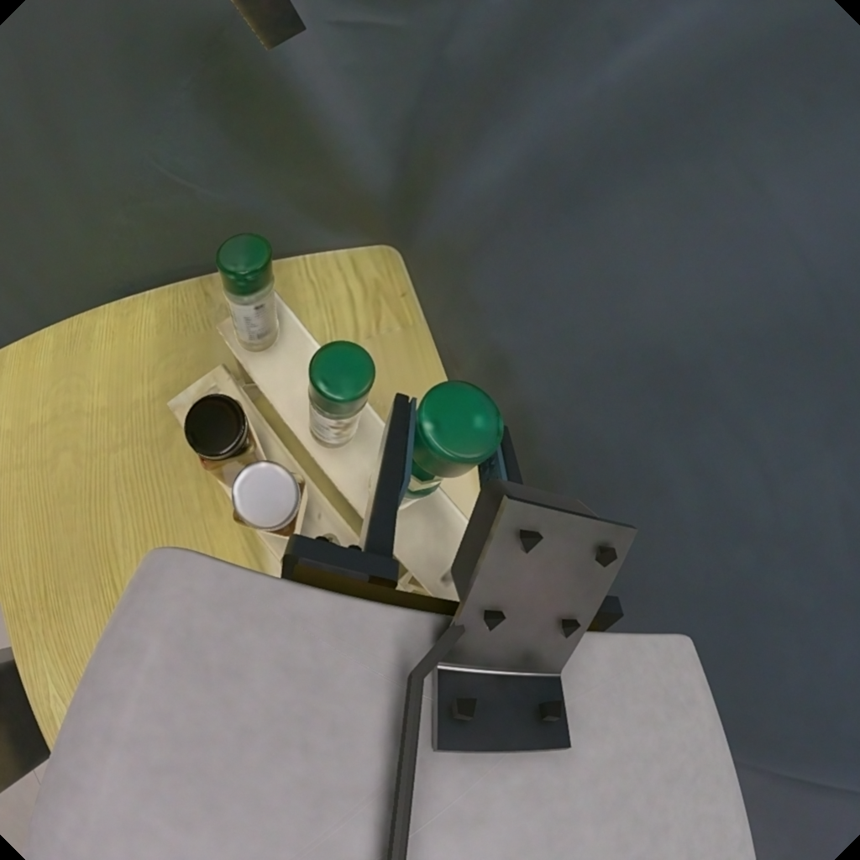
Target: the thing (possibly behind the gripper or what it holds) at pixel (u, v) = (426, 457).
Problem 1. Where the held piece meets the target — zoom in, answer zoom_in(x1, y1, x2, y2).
zoom_in(370, 370, 510, 510)
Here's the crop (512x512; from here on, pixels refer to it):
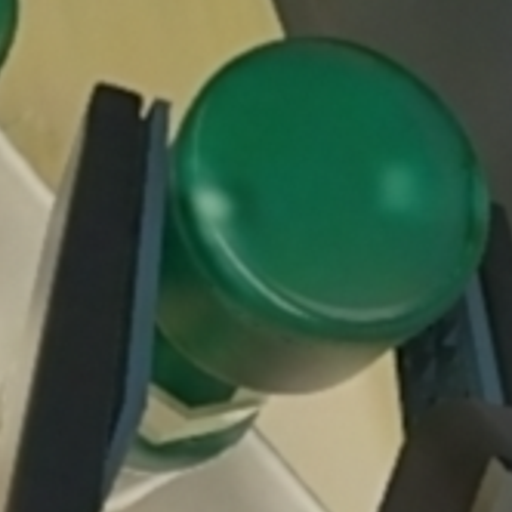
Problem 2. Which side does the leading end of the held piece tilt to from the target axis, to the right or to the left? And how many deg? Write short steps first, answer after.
Leading end at (272, 256)
20 mm back along its center line: (333, 188)
If it were straight, that would be at (330, 204)
The difference has a component of 3.9 px to the right
At about 8.94 px/mm, that's 3.9 / 8.94 = 0.4 mm
Its rear end leans asin(0.4 / 20) = 1° that way, so its leading end points to the left
Final answer: 1° left
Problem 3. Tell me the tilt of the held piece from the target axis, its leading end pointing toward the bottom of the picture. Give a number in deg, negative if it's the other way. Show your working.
Leading end at (272, 256)
20 mm back along its center line: (333, 188)
If it were straight, that would be at (330, 204)
The difference has a component of 16.5 px toward the top of the picture
At about 8.97 px/mm, that's 16.5 / 8.97 = 1.8 mm
Its rear end leans asin(1.8 / 20) = 5° that way, so its leading end points toward the bottom of the picture
Final answer: 5
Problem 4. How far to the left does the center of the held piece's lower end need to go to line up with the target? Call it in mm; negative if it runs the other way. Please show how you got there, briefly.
Leading end at (272, 256), target at (204, 318)
Gap along the axis ≈ 31.0 mm
Pushed straight on, it lands at (204, 318)
Its miss has a component of 0.2 px to the left
Scale that way ≈ 7.08 px/mm
Offset = 0.2 / 7.08 = 0.0 mm
Final answer: 0.0
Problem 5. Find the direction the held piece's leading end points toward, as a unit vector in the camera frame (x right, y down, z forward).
[-0.29, 0.38, 0.88]
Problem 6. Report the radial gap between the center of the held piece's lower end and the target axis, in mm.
0.0
